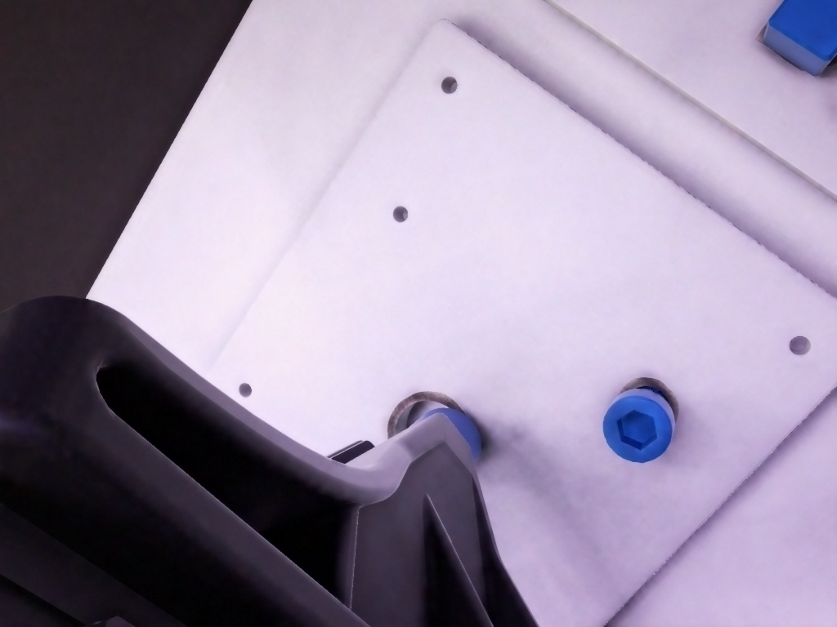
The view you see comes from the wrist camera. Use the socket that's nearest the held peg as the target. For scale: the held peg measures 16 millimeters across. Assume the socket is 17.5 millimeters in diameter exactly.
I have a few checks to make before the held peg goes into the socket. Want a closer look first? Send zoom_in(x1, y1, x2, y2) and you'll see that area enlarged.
zoom_in(320, 330, 540, 550)
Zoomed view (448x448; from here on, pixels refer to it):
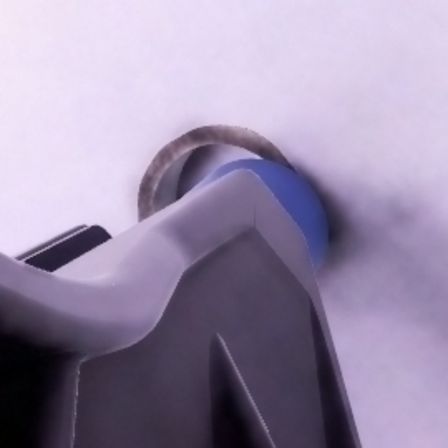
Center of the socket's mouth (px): (223, 219)
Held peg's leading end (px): (258, 227)
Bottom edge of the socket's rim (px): (223, 296)
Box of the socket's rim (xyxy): [153, 143, 297, 296]
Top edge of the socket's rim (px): (223, 143)
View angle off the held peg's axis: 23°
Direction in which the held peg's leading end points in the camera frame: [0.30, -0.12, 0.95]
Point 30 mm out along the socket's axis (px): (117, 297)
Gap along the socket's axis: 3 mm
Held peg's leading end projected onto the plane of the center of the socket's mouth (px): (267, 221)
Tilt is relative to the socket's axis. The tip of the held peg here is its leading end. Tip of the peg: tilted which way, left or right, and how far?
3° to the left
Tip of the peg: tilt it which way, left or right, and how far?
3° to the right
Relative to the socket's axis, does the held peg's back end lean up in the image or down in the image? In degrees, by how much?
1° down
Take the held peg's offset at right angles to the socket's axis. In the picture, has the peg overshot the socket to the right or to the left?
It has overshot to the right.
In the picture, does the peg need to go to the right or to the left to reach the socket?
It needs to go to the left.
